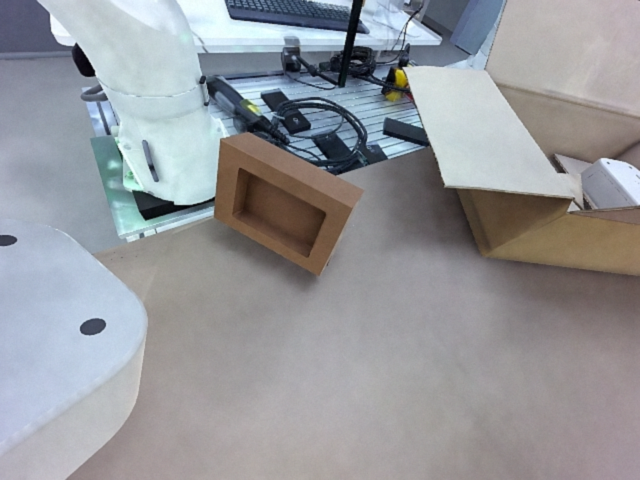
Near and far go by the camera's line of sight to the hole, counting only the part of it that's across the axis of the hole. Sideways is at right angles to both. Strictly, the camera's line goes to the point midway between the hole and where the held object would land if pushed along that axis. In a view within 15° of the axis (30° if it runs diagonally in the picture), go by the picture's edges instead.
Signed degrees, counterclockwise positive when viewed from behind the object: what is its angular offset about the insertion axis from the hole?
-3
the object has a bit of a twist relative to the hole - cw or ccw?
cw
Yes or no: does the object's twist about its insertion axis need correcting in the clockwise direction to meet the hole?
No
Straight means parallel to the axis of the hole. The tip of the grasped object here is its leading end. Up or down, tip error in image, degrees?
Down 10°
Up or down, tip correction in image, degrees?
Up 10°
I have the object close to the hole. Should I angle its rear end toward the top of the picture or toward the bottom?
Bottom
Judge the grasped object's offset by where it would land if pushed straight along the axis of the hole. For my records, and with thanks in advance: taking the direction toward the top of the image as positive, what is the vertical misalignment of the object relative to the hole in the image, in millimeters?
+14.8 mm
